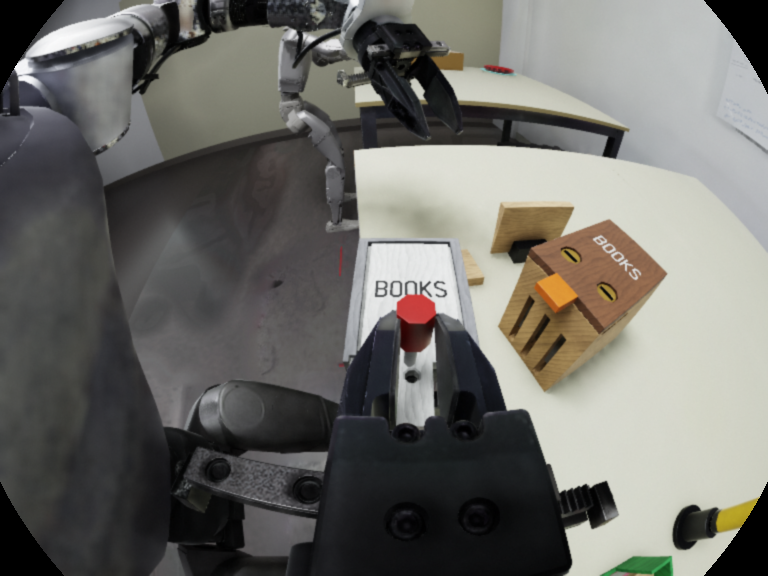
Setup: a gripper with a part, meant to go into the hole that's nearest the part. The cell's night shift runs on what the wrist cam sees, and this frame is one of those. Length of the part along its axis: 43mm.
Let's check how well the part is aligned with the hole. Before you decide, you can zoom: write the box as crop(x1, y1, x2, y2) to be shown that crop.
crop(350, 310, 450, 410)
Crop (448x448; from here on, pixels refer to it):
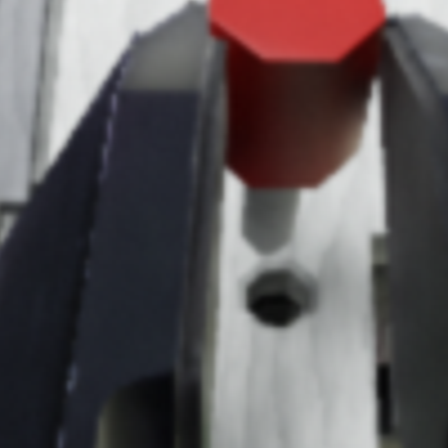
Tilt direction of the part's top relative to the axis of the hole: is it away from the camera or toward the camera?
away
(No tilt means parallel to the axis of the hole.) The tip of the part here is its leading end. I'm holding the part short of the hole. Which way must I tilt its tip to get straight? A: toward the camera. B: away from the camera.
B
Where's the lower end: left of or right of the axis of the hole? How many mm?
left, 2 mm
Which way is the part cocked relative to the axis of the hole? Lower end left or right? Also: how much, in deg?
left, 2 deg
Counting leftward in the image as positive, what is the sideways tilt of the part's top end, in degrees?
-2°
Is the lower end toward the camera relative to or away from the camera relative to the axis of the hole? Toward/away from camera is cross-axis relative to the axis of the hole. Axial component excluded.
away
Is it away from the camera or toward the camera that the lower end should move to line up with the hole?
toward
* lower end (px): (265, 245)
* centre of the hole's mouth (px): (277, 294)
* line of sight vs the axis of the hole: 24 deg
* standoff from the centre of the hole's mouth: 7 mm
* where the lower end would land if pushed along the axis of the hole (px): (263, 273)
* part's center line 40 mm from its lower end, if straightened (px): (280, 38)
